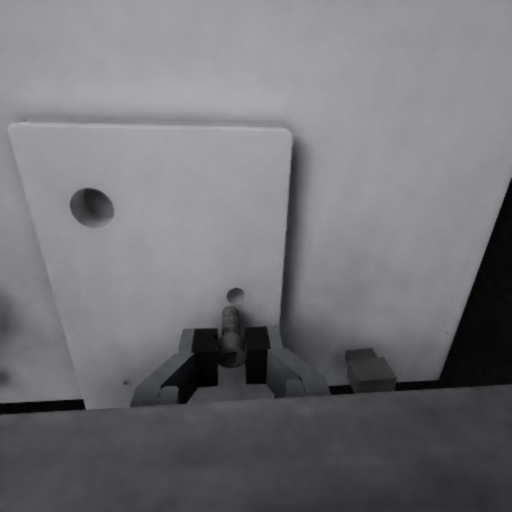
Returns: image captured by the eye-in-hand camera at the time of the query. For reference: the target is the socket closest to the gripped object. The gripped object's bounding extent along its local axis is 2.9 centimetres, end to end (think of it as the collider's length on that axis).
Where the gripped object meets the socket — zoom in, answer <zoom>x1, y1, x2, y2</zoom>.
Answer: <zoom>190, 260, 290, 360</zoom>
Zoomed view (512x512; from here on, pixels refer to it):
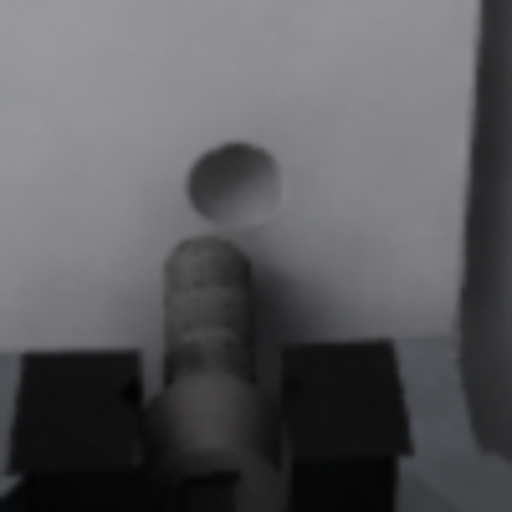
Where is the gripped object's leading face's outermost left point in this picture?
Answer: (164, 269)
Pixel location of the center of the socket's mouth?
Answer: (236, 186)
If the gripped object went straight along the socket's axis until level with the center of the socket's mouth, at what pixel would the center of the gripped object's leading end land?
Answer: (207, 256)
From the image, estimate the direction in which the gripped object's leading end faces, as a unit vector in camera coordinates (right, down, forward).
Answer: [-0.08, -0.52, 0.85]
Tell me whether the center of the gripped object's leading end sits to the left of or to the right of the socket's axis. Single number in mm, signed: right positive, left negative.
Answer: -3
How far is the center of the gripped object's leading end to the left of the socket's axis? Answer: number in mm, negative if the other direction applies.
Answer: 3
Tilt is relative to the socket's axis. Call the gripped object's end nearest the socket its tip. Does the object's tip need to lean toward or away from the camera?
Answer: It needs to lean away from the camera.
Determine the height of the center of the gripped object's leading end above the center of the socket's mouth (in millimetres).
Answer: 2 mm
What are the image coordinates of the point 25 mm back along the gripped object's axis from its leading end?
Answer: (211, 470)
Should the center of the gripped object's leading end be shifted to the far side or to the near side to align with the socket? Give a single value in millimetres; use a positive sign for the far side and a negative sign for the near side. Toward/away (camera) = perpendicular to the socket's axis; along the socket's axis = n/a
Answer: -8
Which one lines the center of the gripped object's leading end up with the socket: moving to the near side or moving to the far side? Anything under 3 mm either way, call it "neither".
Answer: Near side
